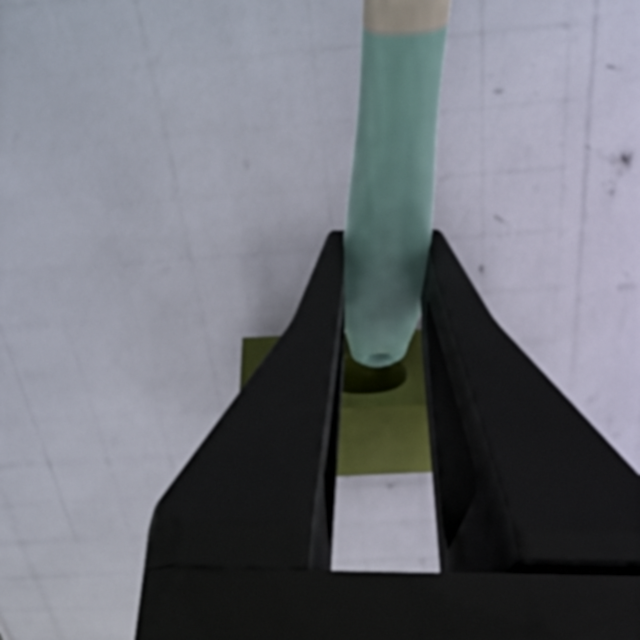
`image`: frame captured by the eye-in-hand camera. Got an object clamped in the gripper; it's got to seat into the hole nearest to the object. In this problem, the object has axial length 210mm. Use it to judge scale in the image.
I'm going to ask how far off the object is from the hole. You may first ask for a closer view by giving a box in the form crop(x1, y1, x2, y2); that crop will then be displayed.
crop(220, 130, 540, 450)
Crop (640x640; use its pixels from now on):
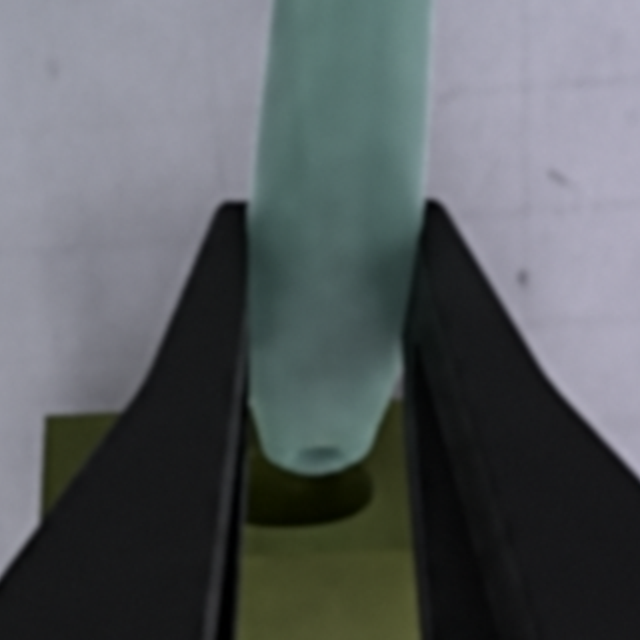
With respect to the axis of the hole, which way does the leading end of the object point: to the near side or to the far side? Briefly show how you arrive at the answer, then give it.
If it were straight, the object would be seen about 34° from end-on
It's seen about 25° from end-on
Its tail end leans 34 - 25 = 9° to the near side, so its leading end points to the far side
Final answer: far side
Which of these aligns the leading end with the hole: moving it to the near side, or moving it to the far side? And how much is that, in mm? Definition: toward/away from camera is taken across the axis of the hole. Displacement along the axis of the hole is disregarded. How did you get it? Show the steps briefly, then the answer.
Leading end at x=314, y=463, hole at x=291, y=489
Gap along the axis ≈ 3.6 mm
Pushed straight in, it lands at x=313, y=477
Its miss has a component of 13.2 px to the far side
Scale that way ≈ 6.01 px/mm
Offset = 13.2 / 6.01 = 2.2 mm
Final answer: near side, 2.2 mm
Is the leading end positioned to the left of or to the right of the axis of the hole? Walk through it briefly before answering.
Leading end at x=314, y=463, hole at x=291, y=489
Gap along the axis ≈ 3.6 mm
Pushed straight in, it lands at x=313, y=477
Its miss has a component of 21.0 px right
Scale that way ≈ 7.2 px/mm
Offset = 21.0 / 7.2 = 2.9 mm
Final answer: right
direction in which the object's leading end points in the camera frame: [0.04, 0.48, 0.88]
